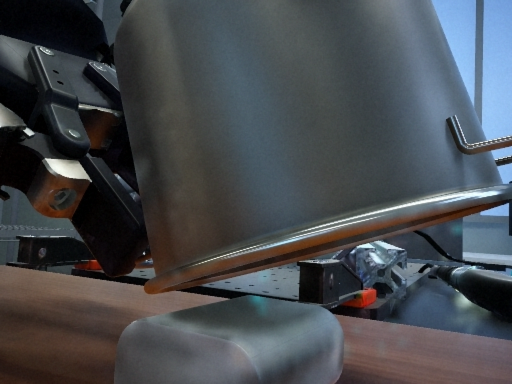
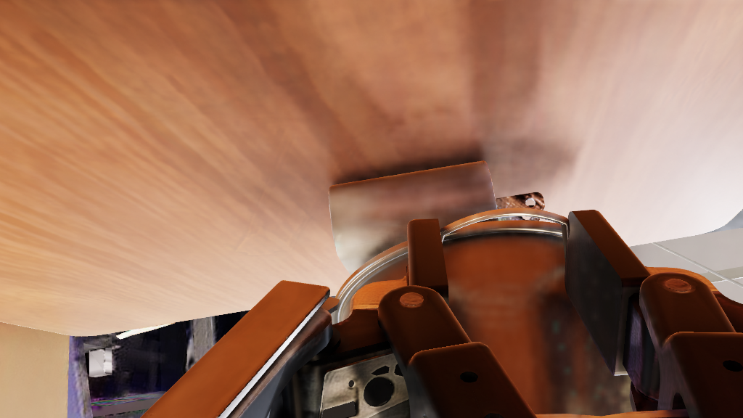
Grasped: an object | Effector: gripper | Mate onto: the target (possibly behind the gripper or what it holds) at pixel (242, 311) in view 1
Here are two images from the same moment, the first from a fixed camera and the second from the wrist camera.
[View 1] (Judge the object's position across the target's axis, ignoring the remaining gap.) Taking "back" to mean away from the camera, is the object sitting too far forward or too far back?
too far back
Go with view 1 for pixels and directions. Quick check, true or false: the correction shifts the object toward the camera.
True
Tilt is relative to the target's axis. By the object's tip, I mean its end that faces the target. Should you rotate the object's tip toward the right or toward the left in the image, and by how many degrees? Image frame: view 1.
Toward the left, 18°
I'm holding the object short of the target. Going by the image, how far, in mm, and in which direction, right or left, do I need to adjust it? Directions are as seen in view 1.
20.8 mm, left
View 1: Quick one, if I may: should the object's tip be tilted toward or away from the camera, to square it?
Away
